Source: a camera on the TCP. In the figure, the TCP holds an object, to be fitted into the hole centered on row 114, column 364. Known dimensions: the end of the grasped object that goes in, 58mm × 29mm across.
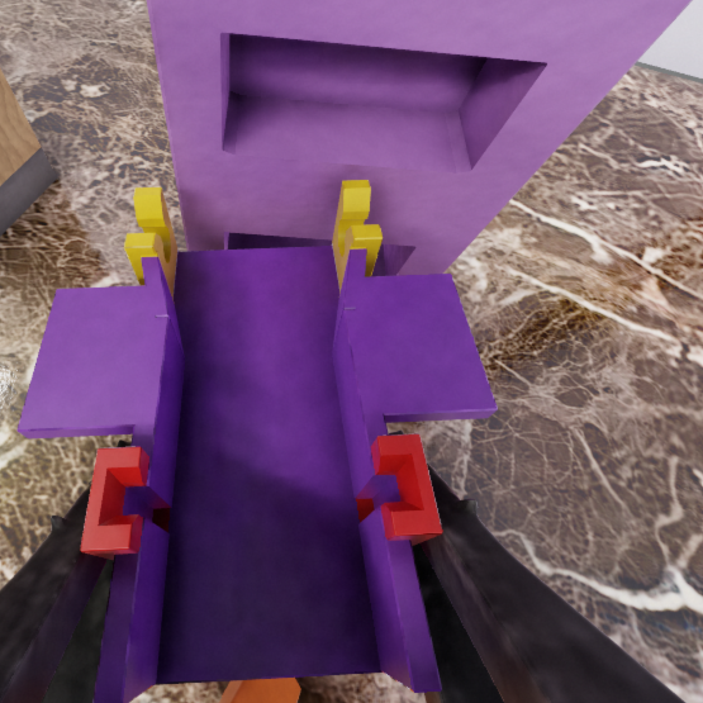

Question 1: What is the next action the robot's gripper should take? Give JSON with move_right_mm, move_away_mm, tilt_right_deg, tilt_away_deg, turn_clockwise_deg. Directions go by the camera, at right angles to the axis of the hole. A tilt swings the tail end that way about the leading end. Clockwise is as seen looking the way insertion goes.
{"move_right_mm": 26.4, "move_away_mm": -30.8, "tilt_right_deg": -5, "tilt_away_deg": 8, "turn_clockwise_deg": 5}
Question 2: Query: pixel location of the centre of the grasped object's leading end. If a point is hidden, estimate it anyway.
(254, 221)
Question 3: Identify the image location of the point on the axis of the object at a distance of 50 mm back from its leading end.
(259, 403)
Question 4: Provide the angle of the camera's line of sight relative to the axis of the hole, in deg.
45°
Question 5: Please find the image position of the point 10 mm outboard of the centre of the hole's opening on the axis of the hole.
(366, 149)
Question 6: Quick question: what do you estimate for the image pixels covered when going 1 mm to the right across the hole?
4.6
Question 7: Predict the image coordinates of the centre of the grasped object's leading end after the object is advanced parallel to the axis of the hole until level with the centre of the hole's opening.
(255, 198)
